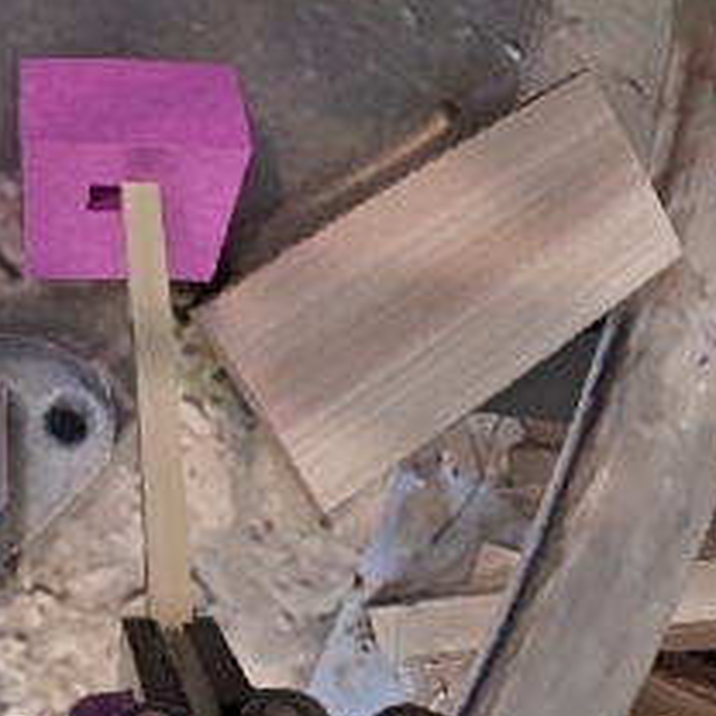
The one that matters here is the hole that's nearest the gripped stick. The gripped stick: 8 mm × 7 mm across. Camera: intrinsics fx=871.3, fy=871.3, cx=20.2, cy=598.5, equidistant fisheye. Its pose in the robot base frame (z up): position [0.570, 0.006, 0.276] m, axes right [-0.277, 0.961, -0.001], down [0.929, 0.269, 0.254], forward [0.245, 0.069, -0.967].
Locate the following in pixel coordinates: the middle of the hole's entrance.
(111, 198)

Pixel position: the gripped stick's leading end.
(138, 190)

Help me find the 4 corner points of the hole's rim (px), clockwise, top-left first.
(89, 185), (136, 186), (132, 212), (86, 211)

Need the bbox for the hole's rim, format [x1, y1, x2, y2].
[86, 185, 136, 212]

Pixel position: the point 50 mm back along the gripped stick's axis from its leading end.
(155, 390)

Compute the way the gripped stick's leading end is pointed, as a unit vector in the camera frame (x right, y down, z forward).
[-0.02, -0.99, 0.14]

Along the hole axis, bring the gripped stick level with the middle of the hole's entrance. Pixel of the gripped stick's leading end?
(135, 166)

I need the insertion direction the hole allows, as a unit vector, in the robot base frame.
[-0.84, -0.26, -0.48]

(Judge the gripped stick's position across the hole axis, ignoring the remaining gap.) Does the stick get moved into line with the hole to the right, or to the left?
left

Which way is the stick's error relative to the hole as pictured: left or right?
Right

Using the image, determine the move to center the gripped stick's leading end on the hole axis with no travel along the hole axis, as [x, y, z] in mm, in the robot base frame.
[7.1, -2.8, -10.9]

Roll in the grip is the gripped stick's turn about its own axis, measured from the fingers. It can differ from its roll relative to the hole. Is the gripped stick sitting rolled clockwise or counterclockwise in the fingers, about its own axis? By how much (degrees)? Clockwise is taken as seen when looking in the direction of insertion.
Hard to tell from this view: somewhere between 33.0 deg clockwise and 7.0 deg counterclockwise. A closer look or another angle would help.

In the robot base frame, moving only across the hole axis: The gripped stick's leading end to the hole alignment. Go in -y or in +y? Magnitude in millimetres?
-y, 2.8 mm

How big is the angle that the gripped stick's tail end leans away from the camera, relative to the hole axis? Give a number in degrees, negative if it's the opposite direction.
5.6

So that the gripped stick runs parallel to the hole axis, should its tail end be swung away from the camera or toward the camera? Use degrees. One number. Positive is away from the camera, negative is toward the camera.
-5.6

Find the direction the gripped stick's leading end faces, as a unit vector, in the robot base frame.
[-0.88, -0.28, -0.39]

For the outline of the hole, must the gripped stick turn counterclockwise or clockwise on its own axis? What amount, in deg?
Can't tell exactly from this view: somewhere between 35.0 deg clockwise and 4.0 deg counterclockwise. I'd look again from closer, or from another side.

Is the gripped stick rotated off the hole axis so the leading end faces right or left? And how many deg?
right, 0.5 deg

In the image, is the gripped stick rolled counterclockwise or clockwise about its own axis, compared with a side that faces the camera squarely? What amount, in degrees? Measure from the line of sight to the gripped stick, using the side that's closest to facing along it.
Unclear from this view: probably between 31.0 deg clockwise and 8.0 deg counterclockwise. A closer look or another angle would help.

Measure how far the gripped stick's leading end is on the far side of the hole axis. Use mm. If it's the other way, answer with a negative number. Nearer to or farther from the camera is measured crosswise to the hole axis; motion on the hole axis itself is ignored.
-11.5
